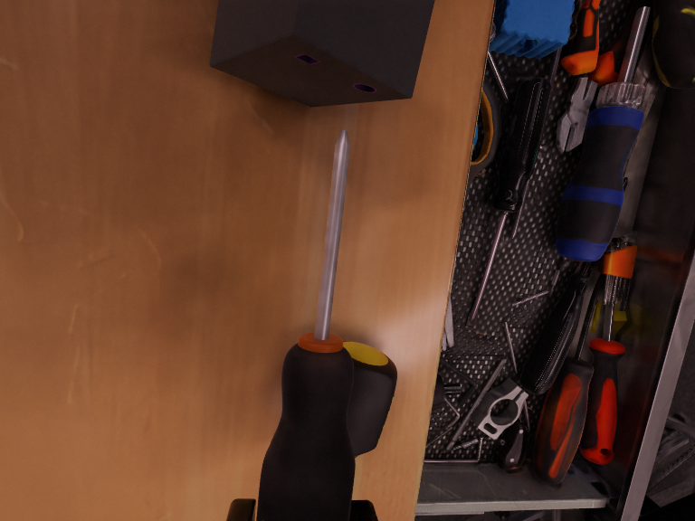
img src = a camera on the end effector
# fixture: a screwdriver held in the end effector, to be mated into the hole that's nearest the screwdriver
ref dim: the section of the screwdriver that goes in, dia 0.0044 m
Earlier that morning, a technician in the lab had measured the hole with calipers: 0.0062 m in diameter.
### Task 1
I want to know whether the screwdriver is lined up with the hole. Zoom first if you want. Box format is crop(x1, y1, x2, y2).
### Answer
crop(260, 60, 460, 260)
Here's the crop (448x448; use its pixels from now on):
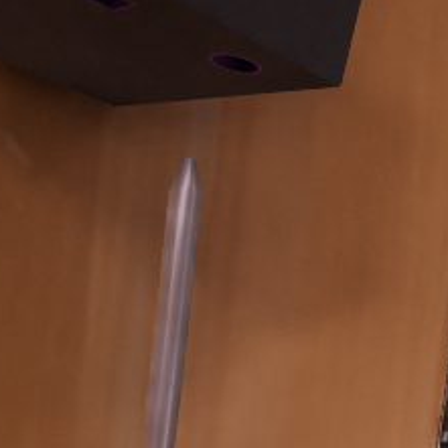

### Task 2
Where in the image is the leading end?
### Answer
[189, 159]

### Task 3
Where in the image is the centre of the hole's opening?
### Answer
[235, 63]

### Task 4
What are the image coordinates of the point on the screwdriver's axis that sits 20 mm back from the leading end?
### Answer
[172, 313]

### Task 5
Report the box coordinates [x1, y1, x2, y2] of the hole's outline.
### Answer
[212, 55, 258, 72]

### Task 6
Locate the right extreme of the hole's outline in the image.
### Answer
[258, 69]

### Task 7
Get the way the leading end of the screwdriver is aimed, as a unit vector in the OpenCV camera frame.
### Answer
[0.11, -0.99, -0.06]

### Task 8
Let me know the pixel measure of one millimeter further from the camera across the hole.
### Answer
2.3

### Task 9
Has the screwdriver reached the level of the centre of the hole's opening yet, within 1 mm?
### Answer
No

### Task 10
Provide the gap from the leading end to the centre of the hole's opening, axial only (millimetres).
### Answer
14.1

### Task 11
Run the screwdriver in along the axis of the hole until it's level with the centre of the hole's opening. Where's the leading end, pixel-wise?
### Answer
[212, 45]

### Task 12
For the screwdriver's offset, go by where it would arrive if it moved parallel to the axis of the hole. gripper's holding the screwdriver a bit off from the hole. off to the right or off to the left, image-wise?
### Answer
to the left

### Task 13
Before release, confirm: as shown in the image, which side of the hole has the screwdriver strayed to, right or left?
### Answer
Left

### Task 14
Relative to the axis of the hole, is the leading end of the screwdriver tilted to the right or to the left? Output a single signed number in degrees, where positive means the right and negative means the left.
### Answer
-5.9

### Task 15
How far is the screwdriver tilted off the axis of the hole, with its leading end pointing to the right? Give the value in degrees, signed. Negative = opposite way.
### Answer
-5.9

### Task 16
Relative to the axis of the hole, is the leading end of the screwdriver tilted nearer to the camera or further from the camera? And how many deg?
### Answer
6.5° further

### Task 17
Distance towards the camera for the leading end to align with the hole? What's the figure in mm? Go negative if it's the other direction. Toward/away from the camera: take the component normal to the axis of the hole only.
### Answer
-5.1

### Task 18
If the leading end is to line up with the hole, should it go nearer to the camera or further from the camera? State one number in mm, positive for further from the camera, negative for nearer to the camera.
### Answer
5.1

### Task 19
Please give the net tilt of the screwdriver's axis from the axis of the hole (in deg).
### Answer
8.8
